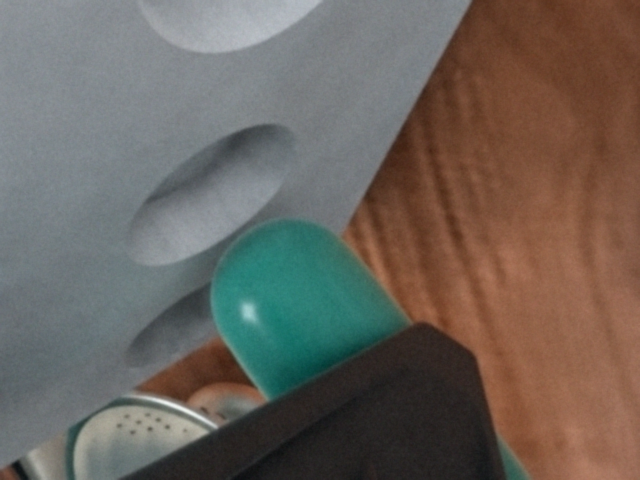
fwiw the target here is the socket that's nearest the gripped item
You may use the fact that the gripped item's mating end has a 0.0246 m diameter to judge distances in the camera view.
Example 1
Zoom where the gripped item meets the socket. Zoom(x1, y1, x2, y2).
zoom(140, 110, 480, 450)
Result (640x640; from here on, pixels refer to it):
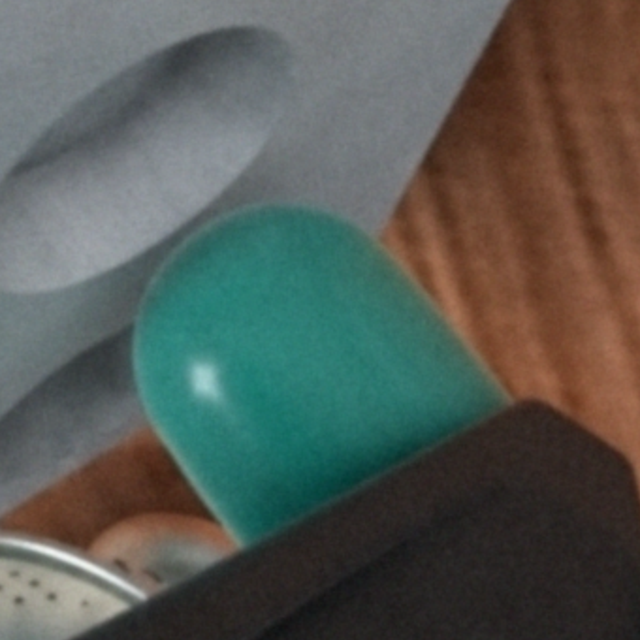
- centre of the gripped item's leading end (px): (192, 235)
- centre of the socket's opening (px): (144, 167)
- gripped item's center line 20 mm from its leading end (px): (339, 422)
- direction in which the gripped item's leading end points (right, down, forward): [-0.62, -0.79, 0.01]
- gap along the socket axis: 3.0 mm
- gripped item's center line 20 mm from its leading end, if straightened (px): (338, 421)
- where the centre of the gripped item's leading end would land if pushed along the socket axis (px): (172, 208)
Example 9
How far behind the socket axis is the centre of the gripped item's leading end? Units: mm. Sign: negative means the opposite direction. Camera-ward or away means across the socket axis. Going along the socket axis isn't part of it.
10.2
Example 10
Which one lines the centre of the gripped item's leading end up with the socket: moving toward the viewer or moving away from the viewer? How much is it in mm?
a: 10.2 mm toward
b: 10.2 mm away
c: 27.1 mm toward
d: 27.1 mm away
a
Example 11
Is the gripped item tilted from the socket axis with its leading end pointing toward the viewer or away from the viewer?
toward
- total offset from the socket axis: 10.2 mm
